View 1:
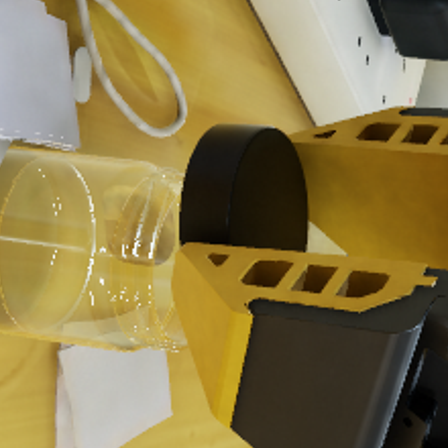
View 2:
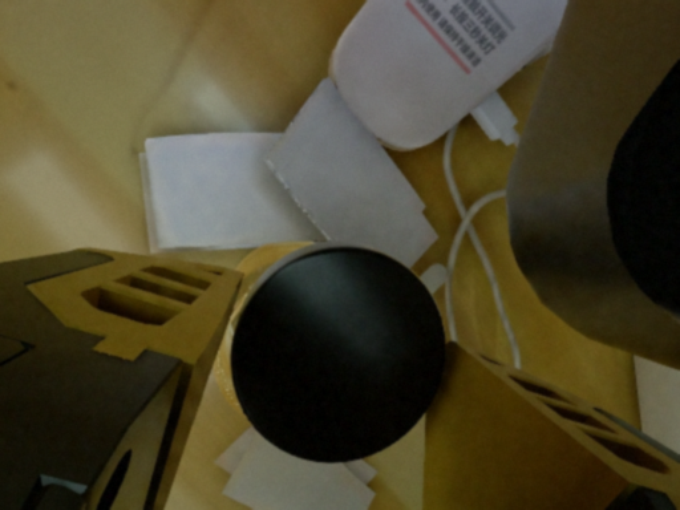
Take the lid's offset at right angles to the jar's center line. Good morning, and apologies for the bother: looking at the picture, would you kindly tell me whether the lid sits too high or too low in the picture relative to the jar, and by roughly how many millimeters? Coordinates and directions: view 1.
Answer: Too high, by 11 mm
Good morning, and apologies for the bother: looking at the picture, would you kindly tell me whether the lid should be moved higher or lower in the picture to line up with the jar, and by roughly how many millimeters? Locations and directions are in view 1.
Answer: Lower, by 11 mm
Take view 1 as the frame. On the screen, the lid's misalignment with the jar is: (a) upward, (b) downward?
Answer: (a) upward
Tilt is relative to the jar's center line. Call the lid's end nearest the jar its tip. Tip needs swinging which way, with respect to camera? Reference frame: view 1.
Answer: Toward the camera.
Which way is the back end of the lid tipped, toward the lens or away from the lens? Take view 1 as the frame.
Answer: Toward the lens
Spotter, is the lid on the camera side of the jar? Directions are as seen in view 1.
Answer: Yes
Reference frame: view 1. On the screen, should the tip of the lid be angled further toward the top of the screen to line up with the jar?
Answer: Yes
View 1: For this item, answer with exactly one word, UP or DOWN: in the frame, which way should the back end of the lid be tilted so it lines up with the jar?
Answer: DOWN
